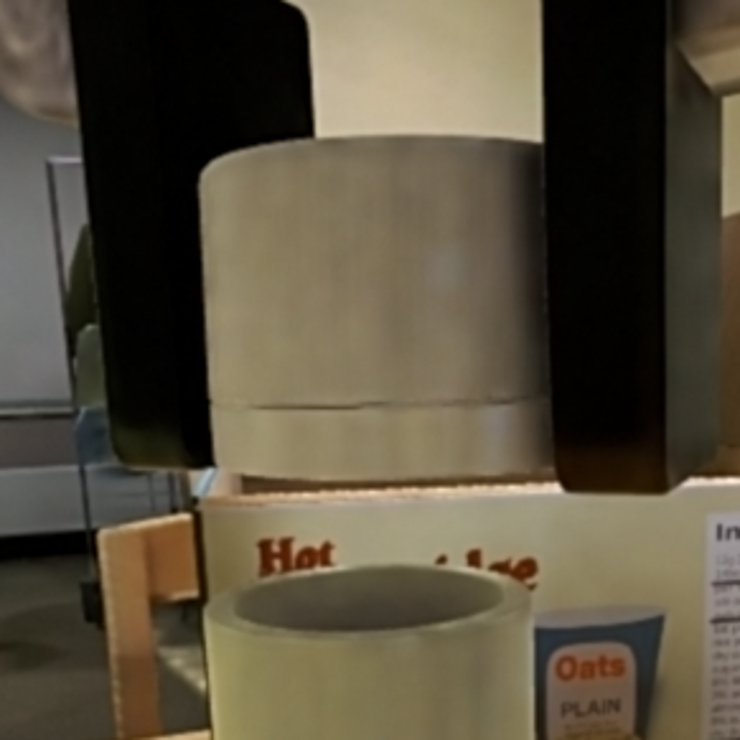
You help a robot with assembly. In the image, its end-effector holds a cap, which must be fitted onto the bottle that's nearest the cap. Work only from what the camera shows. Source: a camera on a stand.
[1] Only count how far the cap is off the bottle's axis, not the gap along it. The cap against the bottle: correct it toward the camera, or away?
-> toward the camera
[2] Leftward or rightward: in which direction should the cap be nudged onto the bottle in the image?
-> Leftward
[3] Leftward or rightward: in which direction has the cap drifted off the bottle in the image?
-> Rightward
